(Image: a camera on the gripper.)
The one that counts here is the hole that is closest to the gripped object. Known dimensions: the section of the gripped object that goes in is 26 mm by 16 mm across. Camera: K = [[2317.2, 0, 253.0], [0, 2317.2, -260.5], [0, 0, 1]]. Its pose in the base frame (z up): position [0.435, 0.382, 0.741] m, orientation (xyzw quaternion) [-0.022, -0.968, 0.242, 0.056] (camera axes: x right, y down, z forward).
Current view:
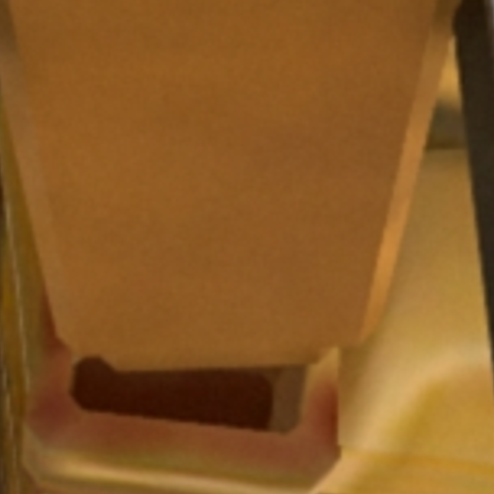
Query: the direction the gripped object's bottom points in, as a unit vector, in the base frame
[-0.08, 0.01, -1.00]
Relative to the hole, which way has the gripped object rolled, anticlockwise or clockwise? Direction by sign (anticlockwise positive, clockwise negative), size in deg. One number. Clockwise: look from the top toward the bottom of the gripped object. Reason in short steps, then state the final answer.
Across its bottom, its midline runs from (100, 300) to (329, 292)
Matched to the hole, that would run from (101, 285) to (329, 307)
So it's rolled about 8° anticlockwise
Final answer: 8
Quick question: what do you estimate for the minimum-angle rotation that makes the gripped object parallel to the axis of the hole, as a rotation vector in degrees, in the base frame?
[-1, -5, 0]
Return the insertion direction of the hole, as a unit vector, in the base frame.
[0.00, 0.00, -1.00]
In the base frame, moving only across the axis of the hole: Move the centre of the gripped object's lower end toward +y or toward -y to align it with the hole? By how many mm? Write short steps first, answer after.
Move to the right ≈ -2.1 mm, along [-1.00, 0.07, 0.00]
Move toward the bottom of the picture ≈ 4.3 mm, along [0.07, 1.00, 0.00]
y: -2.1 × 0.07 + 4.3 × 1.0 = 4.2 mm
Final answer: 4.2 mm +y
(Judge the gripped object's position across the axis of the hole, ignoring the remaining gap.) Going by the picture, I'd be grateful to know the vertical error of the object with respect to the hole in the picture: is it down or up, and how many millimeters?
Up, 4.3 mm
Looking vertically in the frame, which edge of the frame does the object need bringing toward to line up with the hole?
The bottom edge
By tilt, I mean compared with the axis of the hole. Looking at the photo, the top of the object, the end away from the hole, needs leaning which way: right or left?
right
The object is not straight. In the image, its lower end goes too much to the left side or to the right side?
right
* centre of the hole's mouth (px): (192, 347)
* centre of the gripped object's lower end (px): (215, 296)
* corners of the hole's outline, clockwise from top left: (84, 260), (316, 287), (303, 438), (64, 410)
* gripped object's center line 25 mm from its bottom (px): (216, 232)
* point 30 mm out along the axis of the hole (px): (214, 278)
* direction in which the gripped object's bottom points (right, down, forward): [-0.02, 0.48, 0.88]
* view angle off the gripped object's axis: 15°
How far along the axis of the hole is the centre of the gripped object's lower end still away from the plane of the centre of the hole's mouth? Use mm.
Can't tell exactly from nearly end-on: probably 0 to 10 mm. A side view would help.
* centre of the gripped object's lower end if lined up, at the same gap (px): (196, 334)
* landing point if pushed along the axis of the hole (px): (210, 311)
